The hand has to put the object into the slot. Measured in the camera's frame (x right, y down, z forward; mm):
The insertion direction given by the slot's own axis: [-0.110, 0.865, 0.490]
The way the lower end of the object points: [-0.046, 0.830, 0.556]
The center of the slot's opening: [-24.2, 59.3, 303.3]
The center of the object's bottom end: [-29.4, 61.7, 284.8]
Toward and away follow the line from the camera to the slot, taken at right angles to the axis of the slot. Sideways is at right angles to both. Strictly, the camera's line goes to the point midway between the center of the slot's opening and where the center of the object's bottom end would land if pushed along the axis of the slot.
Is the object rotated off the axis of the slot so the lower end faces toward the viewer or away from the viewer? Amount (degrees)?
away, 4°
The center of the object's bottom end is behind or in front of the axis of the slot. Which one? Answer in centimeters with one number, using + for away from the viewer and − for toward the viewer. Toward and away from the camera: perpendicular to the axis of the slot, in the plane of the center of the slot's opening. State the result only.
-1.7
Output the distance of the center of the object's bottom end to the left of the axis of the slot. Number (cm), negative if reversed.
0.6
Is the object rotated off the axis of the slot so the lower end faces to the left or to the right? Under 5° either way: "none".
none
